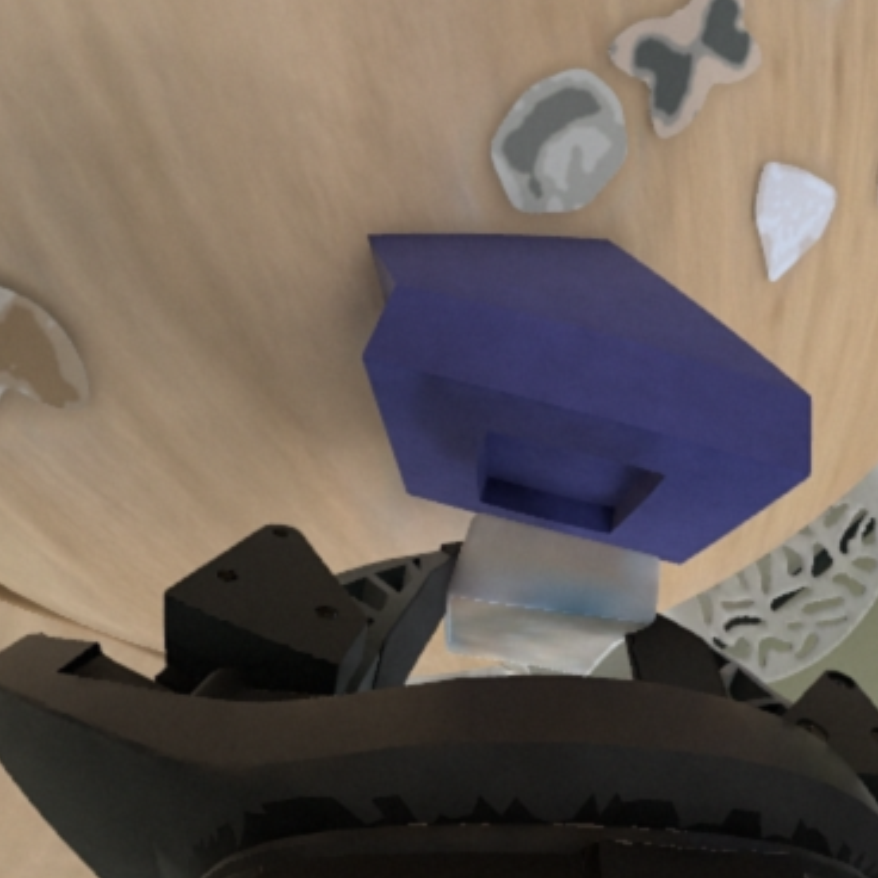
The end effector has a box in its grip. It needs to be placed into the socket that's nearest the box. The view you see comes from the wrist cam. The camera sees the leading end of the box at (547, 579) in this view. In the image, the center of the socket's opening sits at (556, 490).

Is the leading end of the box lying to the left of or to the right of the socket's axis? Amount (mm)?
right, 3.9 mm

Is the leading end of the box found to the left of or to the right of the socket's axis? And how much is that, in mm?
right, 3.9 mm

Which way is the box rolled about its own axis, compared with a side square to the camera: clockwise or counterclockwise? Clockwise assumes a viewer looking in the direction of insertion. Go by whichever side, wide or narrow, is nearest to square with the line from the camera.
clockwise

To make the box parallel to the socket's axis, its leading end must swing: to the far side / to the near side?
near side

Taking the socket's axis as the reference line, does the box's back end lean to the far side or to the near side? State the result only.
near side

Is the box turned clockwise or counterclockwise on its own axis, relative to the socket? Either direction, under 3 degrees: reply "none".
none
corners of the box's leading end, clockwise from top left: (473, 505), (662, 555), (601, 631), (462, 595)
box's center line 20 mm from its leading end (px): (533, 639)
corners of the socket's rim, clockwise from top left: (476, 425), (666, 475), (613, 536), (476, 501)
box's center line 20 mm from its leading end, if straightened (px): (532, 642)
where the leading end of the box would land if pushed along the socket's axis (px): (569, 490)
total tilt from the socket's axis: 13.5 degrees
